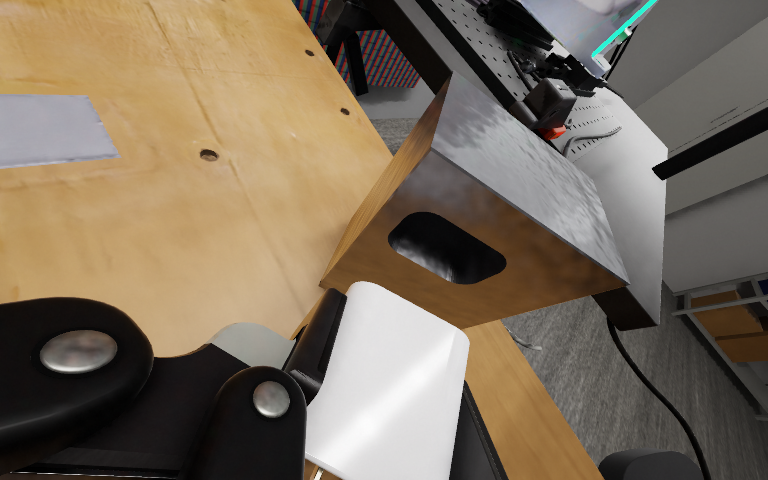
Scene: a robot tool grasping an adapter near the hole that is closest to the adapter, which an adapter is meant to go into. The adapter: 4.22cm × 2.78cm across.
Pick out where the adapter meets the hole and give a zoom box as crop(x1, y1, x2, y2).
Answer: crop(230, 80, 630, 480)
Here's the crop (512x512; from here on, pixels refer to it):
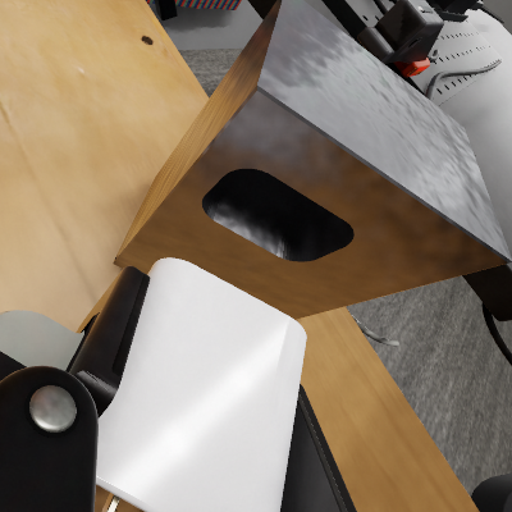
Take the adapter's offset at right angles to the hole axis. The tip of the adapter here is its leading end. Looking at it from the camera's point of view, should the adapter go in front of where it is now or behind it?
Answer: front
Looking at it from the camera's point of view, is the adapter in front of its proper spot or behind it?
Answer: behind
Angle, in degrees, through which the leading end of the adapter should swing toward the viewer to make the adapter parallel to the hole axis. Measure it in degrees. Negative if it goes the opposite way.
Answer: 6.6
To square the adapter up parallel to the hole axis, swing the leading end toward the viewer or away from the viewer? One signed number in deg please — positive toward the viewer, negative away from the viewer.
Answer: 6.6
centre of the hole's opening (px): (274, 221)
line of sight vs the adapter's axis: 62.8 deg
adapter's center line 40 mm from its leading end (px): (151, 499)
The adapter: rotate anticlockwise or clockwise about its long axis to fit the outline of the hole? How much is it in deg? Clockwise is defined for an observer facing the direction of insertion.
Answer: clockwise, 11.3 deg
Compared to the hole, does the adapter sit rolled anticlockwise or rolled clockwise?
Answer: anticlockwise
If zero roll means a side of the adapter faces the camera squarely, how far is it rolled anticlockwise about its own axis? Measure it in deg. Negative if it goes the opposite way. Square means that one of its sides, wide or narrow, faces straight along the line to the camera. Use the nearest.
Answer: -12.1
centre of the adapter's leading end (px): (220, 310)
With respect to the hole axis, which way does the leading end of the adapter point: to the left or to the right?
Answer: right
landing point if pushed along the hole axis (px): (241, 222)
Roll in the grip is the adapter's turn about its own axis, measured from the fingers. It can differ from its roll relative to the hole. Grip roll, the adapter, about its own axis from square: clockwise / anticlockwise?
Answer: anticlockwise
